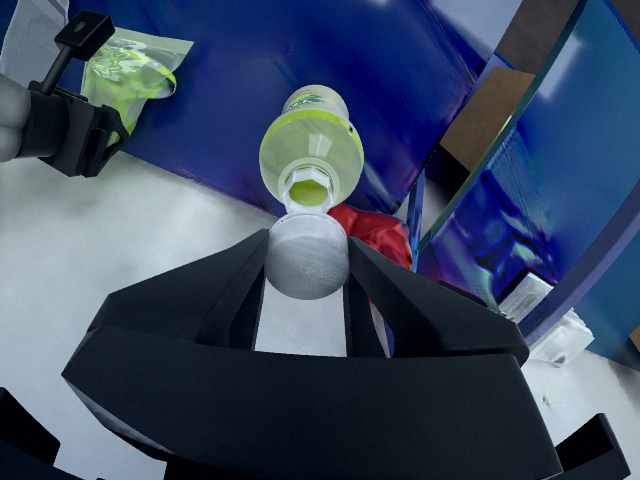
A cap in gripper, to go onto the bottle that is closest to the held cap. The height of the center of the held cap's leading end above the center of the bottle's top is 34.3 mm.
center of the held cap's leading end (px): [307, 244]
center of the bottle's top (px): [308, 199]
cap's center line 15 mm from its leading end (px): [306, 269]
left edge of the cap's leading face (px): [268, 242]
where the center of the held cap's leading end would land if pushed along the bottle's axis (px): [309, 203]
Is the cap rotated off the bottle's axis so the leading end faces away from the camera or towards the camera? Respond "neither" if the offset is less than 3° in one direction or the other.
neither
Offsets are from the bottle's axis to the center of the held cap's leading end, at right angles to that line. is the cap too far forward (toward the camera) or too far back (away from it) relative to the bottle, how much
too far back, 2.1 mm
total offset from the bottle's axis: 2.2 mm
